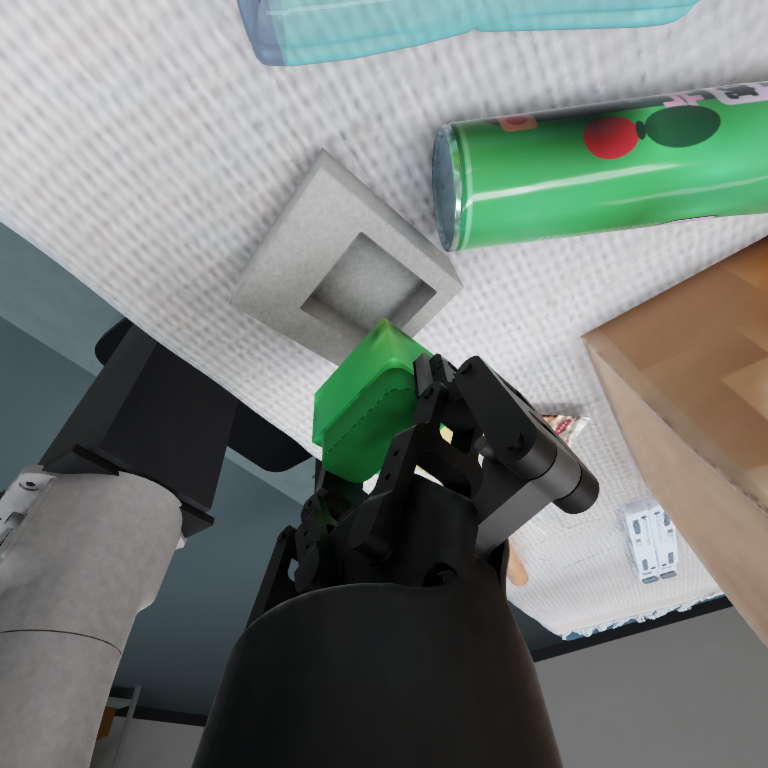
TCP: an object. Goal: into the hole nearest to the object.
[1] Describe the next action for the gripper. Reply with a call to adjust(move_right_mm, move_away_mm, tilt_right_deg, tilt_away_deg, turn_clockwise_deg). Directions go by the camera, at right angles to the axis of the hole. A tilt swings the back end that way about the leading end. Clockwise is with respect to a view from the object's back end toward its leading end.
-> adjust(-4.3, -26.1, -1, 6, -1)

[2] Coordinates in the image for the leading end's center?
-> (389, 385)

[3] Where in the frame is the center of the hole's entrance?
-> (368, 300)

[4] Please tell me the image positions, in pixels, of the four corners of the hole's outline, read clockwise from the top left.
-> (360, 230), (437, 292), (375, 355), (299, 308)

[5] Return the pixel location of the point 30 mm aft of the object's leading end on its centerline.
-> (395, 418)

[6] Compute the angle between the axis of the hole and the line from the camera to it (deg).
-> 29°

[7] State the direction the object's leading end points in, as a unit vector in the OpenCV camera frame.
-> [-0.11, -0.57, 0.82]

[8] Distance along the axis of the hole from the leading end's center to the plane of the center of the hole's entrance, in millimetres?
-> 55 mm

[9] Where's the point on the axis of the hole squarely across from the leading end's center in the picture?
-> (375, 351)

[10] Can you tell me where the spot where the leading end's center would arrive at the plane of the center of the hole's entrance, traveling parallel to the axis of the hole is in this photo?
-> (380, 332)
